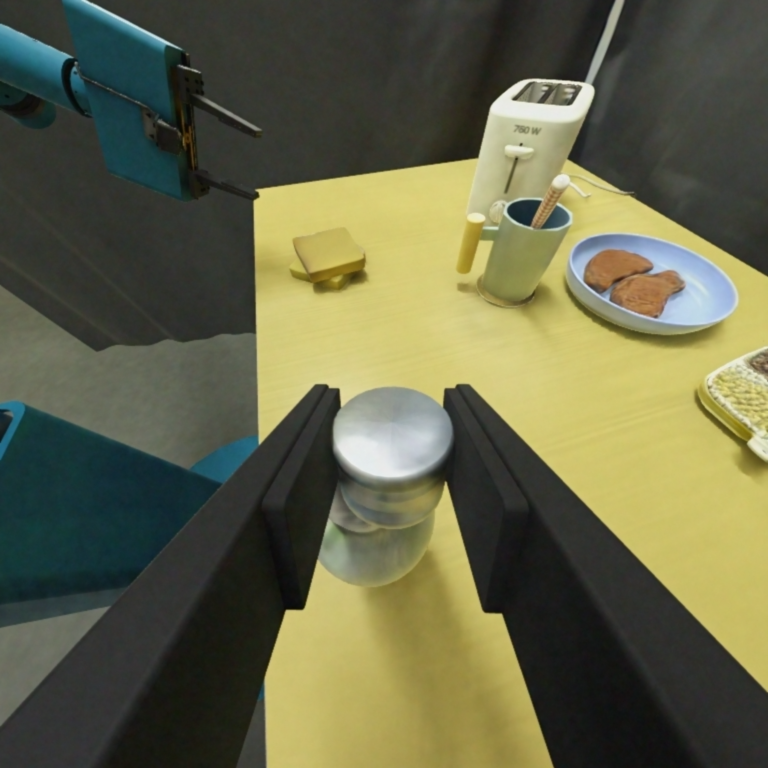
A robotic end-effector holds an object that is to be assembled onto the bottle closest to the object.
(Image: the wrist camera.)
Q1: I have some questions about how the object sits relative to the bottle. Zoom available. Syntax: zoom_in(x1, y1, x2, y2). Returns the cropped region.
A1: zoom_in(250, 360, 560, 670)
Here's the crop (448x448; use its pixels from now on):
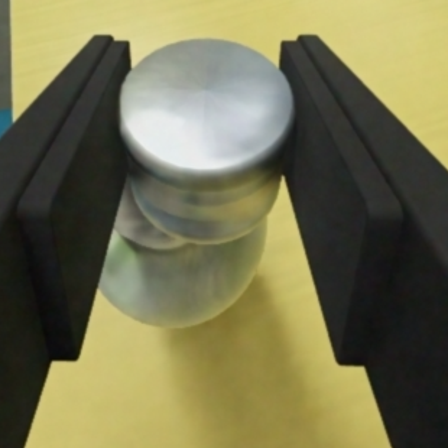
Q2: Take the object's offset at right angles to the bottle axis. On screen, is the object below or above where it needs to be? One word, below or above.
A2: below
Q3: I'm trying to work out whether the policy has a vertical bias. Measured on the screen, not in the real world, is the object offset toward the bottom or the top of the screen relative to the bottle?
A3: Bottom
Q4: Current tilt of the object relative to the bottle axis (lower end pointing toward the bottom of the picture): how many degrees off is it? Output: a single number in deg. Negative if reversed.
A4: 20
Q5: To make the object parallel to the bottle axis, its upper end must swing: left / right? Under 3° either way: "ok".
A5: ok
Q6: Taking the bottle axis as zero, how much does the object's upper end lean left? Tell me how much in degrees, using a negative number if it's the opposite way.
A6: 0
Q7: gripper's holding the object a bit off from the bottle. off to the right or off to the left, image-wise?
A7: to the right
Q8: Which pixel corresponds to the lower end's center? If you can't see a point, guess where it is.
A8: [205, 169]
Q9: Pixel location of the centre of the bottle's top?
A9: [155, 171]
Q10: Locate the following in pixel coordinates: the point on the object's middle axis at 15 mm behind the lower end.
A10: [205, 120]
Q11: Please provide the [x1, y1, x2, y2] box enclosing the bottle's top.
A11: [92, 112, 217, 242]
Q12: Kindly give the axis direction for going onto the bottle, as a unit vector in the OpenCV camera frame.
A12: [0.02, 0.53, 0.85]
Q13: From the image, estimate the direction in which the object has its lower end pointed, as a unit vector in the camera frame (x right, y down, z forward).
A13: [0.02, 0.79, 0.61]
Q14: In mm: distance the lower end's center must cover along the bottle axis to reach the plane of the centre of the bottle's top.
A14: Hard to tell when looking along the axis: probably 6 to 17 mm. A side view would help.
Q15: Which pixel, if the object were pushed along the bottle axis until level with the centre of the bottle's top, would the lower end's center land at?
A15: [205, 178]
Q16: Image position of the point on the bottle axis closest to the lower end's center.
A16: [151, 162]
